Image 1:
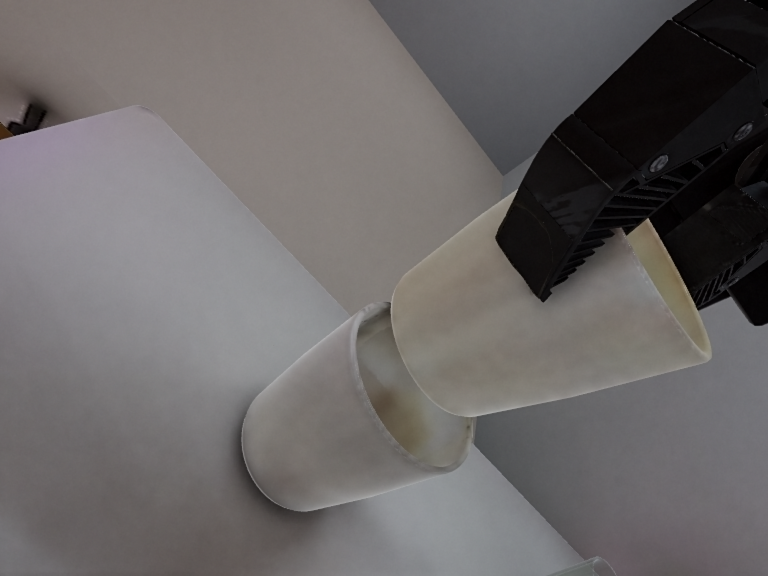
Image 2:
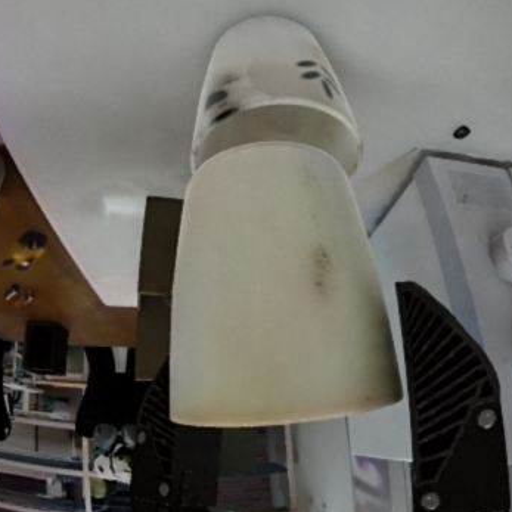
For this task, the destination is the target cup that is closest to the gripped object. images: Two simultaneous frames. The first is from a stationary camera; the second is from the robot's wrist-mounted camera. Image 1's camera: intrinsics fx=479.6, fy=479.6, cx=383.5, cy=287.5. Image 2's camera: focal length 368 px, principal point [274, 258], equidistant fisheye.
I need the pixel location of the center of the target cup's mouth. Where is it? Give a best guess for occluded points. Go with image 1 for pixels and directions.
[418, 380]

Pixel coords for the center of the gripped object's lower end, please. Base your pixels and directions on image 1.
[439, 343]

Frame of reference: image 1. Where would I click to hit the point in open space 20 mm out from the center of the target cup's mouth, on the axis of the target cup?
[453, 361]

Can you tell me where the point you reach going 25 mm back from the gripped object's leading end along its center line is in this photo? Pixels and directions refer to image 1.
[486, 321]

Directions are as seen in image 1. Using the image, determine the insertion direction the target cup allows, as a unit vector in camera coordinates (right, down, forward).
[-0.72, 0.49, 0.49]

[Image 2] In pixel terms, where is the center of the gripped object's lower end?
[266, 186]

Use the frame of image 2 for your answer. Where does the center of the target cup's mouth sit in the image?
[278, 166]

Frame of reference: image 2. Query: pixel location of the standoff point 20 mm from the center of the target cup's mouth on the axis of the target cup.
[281, 201]

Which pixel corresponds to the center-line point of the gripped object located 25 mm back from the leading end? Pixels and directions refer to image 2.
[271, 240]

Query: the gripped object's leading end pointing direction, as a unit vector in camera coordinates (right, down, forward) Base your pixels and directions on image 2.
[-0.09, -0.93, 0.35]

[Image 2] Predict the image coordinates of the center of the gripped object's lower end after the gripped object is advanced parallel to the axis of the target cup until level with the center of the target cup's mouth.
[264, 156]

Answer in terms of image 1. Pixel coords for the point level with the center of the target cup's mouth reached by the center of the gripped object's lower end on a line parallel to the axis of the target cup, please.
[410, 359]

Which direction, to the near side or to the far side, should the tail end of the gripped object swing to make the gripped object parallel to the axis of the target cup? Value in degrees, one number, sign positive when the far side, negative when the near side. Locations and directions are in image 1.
4

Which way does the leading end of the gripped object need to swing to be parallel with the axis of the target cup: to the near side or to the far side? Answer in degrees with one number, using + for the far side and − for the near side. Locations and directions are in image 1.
-4

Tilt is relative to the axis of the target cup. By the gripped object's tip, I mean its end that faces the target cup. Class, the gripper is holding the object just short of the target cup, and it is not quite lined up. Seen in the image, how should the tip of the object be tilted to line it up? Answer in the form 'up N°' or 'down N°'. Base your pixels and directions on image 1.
down 4°

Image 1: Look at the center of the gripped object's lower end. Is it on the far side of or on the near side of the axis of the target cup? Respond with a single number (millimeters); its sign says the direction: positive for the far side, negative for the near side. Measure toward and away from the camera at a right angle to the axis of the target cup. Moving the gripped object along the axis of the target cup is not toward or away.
2

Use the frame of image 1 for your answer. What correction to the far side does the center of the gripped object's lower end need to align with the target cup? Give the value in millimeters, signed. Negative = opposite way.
-2

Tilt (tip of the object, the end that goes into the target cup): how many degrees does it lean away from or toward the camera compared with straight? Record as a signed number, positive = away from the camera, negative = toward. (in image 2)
-5°

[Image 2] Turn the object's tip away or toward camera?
away
